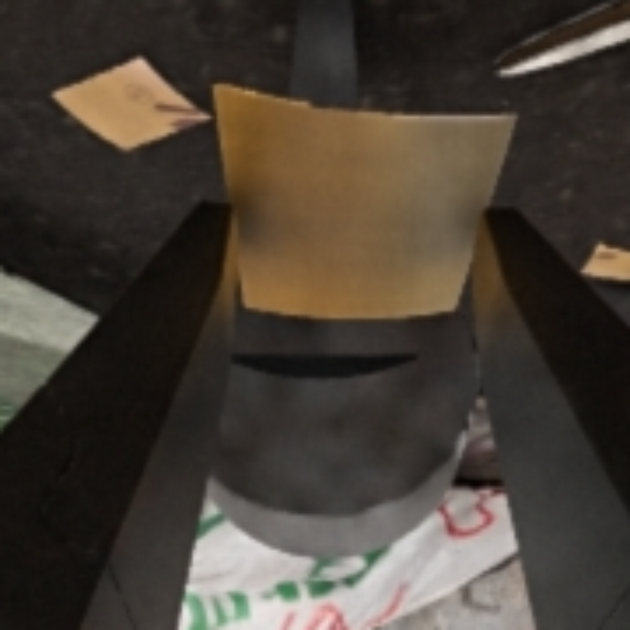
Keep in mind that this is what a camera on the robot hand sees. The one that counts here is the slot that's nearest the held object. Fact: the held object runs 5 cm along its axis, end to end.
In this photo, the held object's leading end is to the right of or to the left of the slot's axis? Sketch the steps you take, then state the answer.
Leading end at [350, 315], slot at [319, 367]
Gap along the axis ≈ 29.0 mm
Pushed straight in, it lands at [352, 389]
Its miss has a component of 31.4 px to the right
Scale that way ≈ 6.46 px/mm
Offset = 31.4 / 6.46 = 4.9 mm
So: Right

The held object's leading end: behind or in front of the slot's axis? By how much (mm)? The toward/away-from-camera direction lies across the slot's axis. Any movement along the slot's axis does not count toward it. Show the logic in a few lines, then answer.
Leading end at [350, 315], slot at [319, 367]
Gap along the axis ≈ 29.0 mm
Pushed straight in, it lands at [352, 389]
Its miss has a component of 23.9 px toward the viewer
Scale that way ≈ 5.85 px/mm
Offset = 23.9 / 5.85 = 4.1 mm
So: 4.1 mm in front

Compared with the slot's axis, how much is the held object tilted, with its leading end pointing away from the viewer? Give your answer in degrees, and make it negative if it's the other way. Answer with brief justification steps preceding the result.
Leading end at [350, 315]
50 mm back along its center line: [346, 92]
If it were straight, that would be at [344, 92]
The difference has a component of 0.3 px away from the viewer
At about 8.76 px/mm, that's 0.3 / 8.76 = 0.0 mm
Its back end leans asin(0.0 / 50) = 0° that way
So: 0

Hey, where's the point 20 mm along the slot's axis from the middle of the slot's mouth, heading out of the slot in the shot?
[314, 316]

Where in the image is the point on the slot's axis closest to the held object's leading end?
[311, 289]
